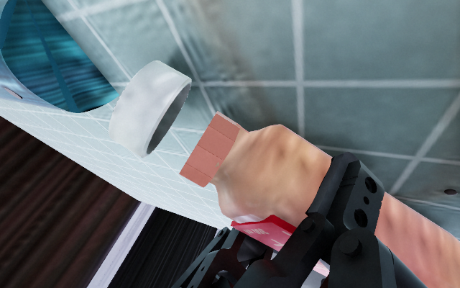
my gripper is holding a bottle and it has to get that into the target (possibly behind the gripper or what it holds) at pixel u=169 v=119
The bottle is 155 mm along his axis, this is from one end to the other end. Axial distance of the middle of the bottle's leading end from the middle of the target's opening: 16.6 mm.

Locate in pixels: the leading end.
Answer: [197, 142]

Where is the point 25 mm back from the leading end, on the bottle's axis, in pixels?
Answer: [240, 167]

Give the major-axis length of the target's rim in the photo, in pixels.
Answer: 82 px

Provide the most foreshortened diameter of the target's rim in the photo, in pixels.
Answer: 12 px

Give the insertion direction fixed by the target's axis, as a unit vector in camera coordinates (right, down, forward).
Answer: [-0.85, -0.50, -0.17]

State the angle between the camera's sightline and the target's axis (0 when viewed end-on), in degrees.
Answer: 82.0°

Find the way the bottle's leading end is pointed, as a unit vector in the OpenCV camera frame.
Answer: [-0.84, -0.51, -0.15]

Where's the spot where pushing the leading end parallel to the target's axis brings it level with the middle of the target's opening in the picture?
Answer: [167, 124]

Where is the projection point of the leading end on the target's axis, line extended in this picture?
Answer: [200, 137]

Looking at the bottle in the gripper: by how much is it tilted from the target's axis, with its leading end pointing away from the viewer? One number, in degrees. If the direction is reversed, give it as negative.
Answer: 1.3

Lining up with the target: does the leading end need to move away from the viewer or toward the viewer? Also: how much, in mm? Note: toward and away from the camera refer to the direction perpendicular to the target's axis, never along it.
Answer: Unclear from this view: probably between 10.0 mm toward and 4.0 mm away. I'd look again from closer, or from another side.
